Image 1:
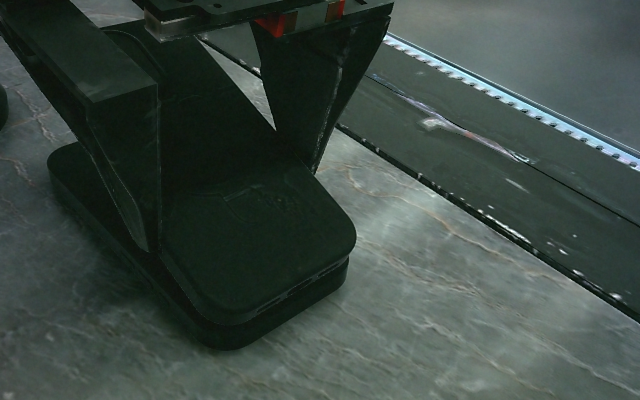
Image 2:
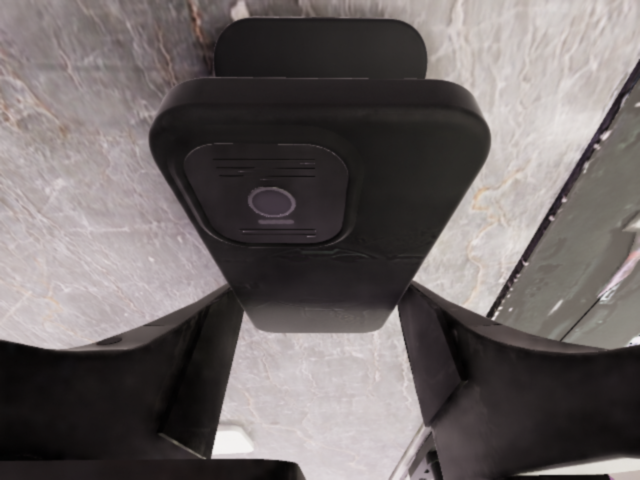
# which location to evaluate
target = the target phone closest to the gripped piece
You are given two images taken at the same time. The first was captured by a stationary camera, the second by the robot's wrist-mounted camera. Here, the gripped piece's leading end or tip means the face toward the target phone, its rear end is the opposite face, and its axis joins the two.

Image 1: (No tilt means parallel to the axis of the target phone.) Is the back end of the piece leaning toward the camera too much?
Yes

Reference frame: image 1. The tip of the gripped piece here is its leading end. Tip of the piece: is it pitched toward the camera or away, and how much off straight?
Away, 16.4°

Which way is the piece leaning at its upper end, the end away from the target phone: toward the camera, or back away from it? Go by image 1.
Toward the camera

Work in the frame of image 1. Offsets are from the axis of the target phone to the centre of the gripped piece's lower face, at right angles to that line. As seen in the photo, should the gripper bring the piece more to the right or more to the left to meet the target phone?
It should bring it more to the left.

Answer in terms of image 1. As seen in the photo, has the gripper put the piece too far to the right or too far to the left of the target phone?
It has put it too far to the right.

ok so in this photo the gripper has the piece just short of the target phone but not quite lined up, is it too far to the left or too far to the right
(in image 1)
too far to the right

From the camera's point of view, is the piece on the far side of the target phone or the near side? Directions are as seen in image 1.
The near side

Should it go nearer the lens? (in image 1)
No

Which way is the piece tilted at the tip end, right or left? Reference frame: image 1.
Left
